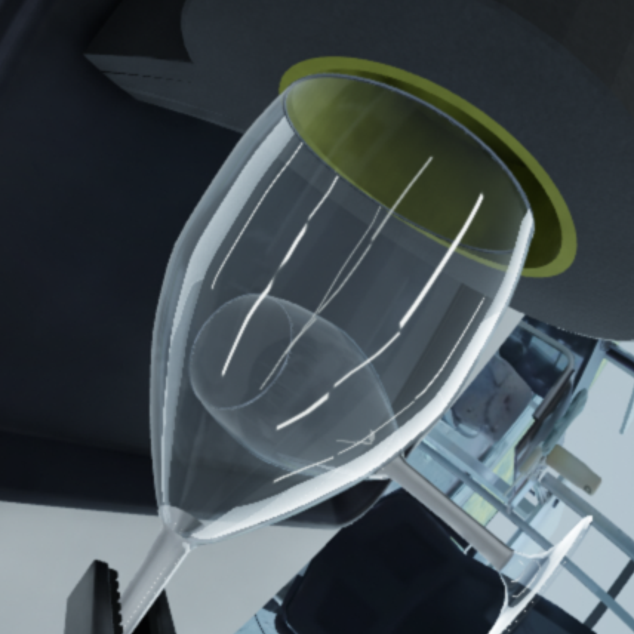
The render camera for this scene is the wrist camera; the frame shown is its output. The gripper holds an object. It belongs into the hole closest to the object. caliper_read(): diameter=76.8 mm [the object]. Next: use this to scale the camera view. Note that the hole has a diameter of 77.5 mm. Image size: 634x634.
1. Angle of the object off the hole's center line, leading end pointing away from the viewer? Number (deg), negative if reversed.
0

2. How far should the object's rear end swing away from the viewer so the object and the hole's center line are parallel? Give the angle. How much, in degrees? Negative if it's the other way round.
0

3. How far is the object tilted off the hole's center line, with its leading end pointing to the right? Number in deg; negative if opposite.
-1

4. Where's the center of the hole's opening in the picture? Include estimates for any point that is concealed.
(423, 175)

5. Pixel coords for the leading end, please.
(406, 167)

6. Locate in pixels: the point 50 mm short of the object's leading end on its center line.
(309, 327)

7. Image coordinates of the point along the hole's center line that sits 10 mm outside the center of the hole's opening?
(405, 204)

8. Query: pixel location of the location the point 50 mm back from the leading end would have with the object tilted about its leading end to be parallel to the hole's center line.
(306, 326)

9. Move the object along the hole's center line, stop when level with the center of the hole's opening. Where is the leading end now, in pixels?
(409, 164)
